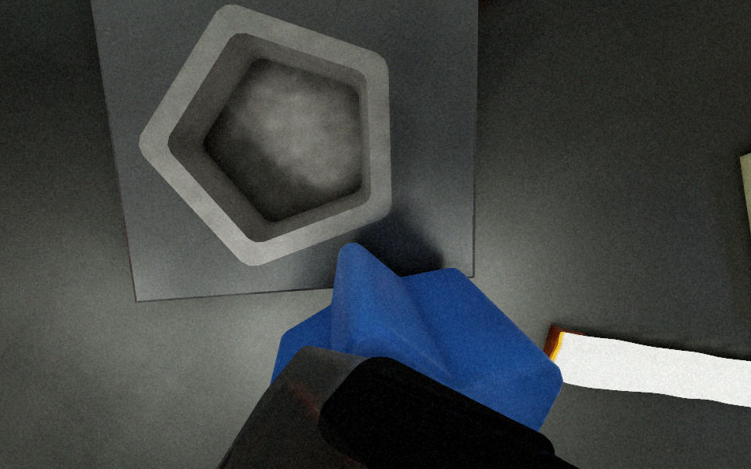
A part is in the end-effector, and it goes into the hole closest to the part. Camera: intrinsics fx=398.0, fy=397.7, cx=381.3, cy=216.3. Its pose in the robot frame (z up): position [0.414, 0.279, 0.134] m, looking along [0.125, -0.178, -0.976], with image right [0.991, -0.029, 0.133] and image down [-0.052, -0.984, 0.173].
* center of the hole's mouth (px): [280, 141]
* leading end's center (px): [382, 332]
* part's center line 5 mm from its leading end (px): [385, 343]
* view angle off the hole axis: 6°
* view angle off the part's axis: 28°

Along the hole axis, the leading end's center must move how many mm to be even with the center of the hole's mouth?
Can't tell exactly when looking along the axis: about 0 to 11 mm. A look from the side would help.
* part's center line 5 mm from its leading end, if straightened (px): [385, 343]
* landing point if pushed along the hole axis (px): [378, 321]

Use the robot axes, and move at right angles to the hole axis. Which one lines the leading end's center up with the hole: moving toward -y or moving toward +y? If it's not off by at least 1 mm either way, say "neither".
+y

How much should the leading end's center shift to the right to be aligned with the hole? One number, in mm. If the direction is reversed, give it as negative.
-21.2

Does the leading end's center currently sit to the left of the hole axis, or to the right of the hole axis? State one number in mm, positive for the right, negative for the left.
+21.2

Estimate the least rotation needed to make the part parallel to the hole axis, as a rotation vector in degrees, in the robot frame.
[-1, 0, 0]

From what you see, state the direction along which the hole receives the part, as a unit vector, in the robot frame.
[0.00, 0.00, -1.00]

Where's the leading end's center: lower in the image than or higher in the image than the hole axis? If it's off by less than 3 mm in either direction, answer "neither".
lower

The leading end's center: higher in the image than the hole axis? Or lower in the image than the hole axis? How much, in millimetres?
lower, 42.2 mm
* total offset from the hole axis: 47.2 mm
